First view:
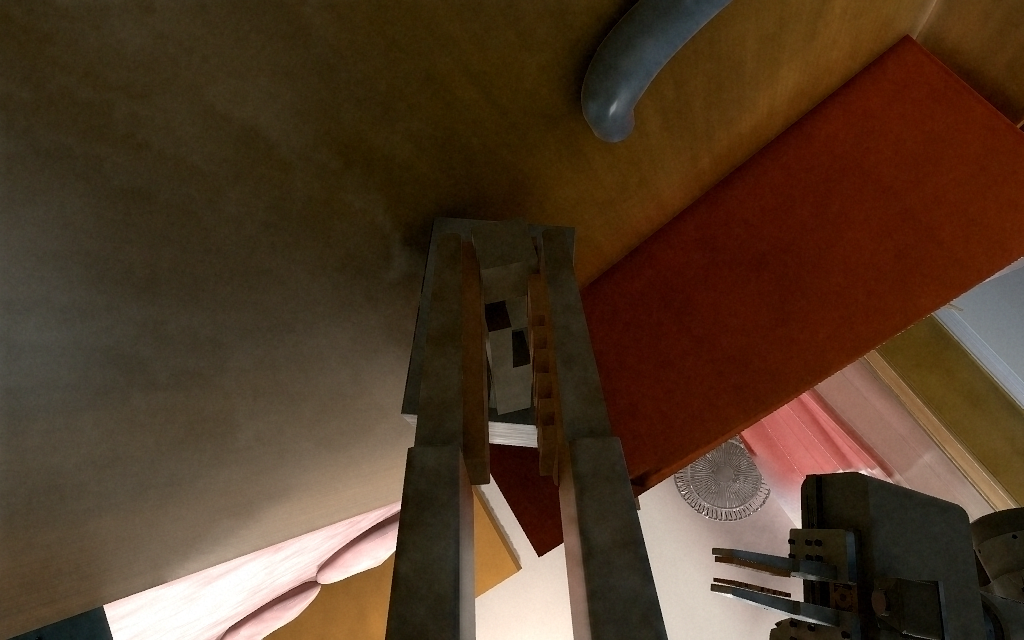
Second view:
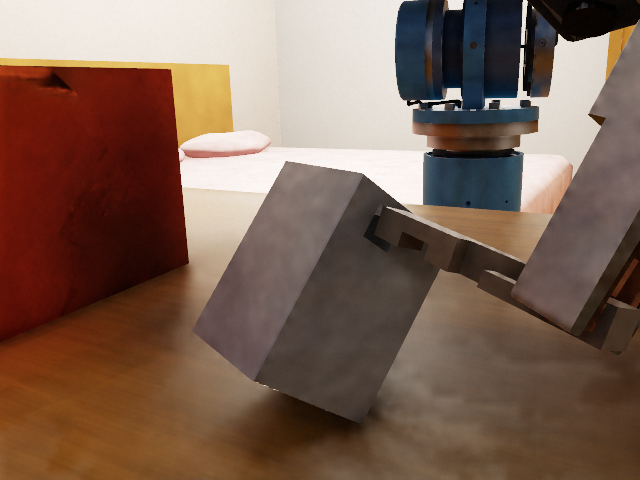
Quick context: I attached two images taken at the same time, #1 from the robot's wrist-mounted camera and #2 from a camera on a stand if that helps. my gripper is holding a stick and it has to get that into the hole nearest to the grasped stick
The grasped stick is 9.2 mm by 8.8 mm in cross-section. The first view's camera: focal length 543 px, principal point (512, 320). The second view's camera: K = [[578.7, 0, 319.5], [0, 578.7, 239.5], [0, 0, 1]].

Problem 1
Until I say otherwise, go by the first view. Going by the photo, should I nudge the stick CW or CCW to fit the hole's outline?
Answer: Nudge it 19° CW.
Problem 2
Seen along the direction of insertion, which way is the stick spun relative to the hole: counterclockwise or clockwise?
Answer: It's spun counterclockwise.
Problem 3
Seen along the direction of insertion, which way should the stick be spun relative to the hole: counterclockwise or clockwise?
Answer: It should be spun clockwise.
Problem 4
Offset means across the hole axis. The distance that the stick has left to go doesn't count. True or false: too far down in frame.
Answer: True
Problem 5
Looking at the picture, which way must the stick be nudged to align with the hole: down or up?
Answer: Up
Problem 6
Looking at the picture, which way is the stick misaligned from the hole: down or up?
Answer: Down
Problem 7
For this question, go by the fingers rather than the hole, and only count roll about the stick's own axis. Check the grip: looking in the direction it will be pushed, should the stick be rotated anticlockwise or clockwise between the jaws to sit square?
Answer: It should be rotated clockwise between the jaws.
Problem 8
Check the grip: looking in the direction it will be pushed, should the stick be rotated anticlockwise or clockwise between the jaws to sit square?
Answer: It should be rotated clockwise between the jaws.
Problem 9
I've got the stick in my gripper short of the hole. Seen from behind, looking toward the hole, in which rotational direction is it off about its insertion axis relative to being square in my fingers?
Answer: Counter-clockwise
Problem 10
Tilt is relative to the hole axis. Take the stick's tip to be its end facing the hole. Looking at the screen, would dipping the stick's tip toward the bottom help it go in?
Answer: No
